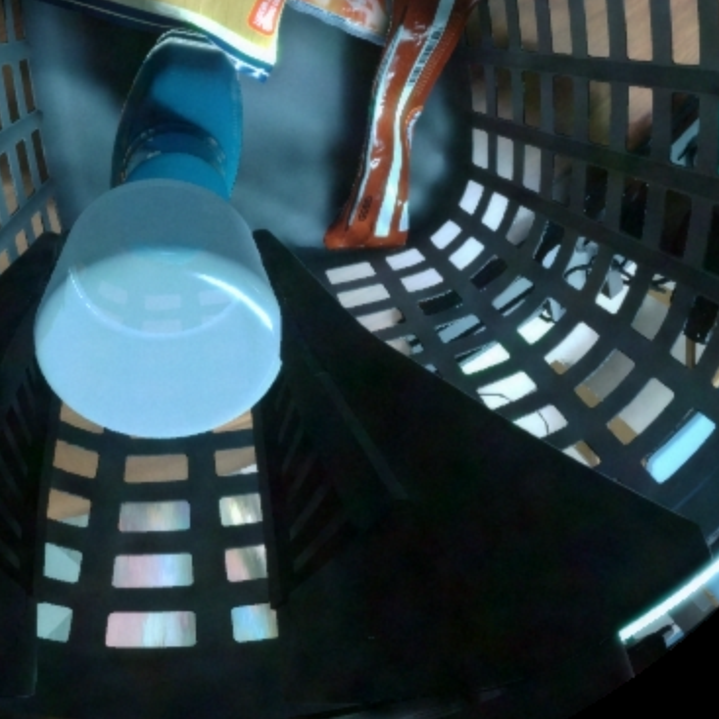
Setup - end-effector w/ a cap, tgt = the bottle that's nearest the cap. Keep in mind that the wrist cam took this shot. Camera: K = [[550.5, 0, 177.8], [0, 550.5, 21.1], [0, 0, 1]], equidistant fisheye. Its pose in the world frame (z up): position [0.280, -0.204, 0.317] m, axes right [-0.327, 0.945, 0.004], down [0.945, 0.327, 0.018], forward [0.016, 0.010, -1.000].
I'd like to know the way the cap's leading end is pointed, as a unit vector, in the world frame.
[-0.03, -0.03, -1.00]
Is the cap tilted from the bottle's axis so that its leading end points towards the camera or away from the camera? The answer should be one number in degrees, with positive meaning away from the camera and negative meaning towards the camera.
-2
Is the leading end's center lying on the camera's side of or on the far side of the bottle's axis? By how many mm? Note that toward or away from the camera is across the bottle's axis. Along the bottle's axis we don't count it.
Camera's side, 2 mm
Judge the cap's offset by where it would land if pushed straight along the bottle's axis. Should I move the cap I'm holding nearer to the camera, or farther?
I should move it farther.
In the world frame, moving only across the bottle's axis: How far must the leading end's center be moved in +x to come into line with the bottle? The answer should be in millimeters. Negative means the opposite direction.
+1
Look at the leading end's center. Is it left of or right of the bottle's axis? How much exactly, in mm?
Left, 2 mm
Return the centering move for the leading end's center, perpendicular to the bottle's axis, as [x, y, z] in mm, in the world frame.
[1.0, 2.8, 0.0]
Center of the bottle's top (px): (174, 205)
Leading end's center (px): (160, 264)
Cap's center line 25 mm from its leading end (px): (159, 350)
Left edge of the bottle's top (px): (119, 203)
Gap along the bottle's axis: 35 mm
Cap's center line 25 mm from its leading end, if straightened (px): (155, 345)
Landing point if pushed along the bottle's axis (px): (164, 198)
